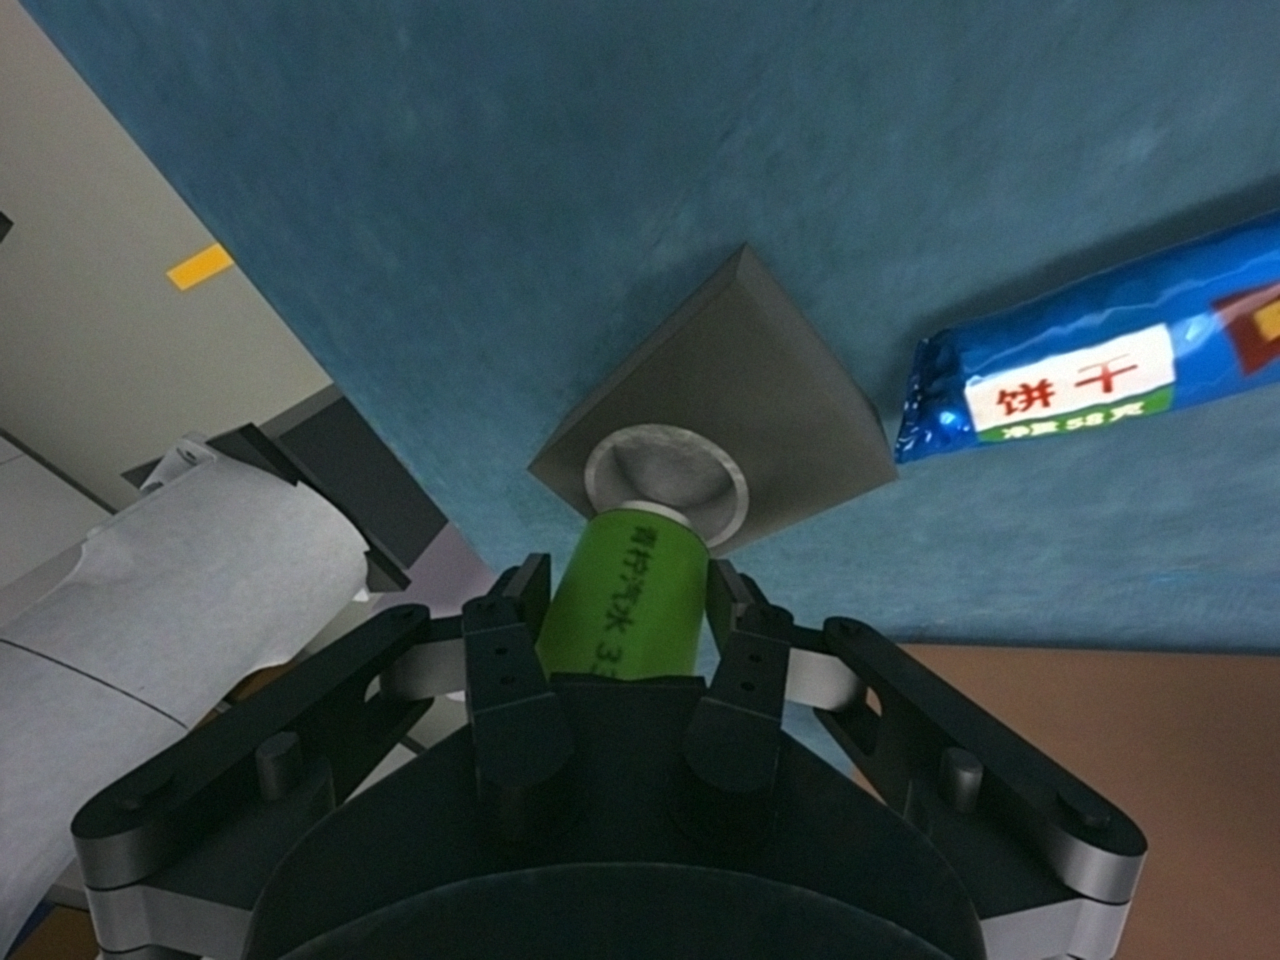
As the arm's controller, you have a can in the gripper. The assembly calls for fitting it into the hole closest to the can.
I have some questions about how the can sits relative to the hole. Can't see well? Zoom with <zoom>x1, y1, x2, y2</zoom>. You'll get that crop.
<zoom>430, 320, 870, 760</zoom>
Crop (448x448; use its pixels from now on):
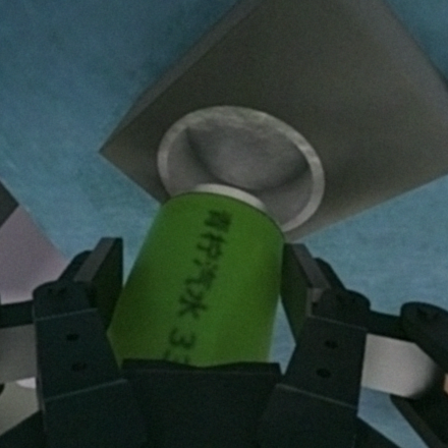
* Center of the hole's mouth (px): (237, 178)
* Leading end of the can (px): (222, 223)
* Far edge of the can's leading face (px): (213, 253)
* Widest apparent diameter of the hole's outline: 149 px
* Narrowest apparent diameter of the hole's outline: 109 px
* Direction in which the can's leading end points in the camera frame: [0.24, -0.69, 0.68]
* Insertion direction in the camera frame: [0.25, -0.62, 0.74]
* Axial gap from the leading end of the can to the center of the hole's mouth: 6.5 mm
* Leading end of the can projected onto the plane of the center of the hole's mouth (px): (226, 212)
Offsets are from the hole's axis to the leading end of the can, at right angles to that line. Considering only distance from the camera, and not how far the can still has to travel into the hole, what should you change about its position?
Move it closer to the camera
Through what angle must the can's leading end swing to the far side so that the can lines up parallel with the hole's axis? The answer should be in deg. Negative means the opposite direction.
5
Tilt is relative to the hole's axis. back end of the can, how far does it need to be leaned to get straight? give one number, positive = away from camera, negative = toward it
-5°
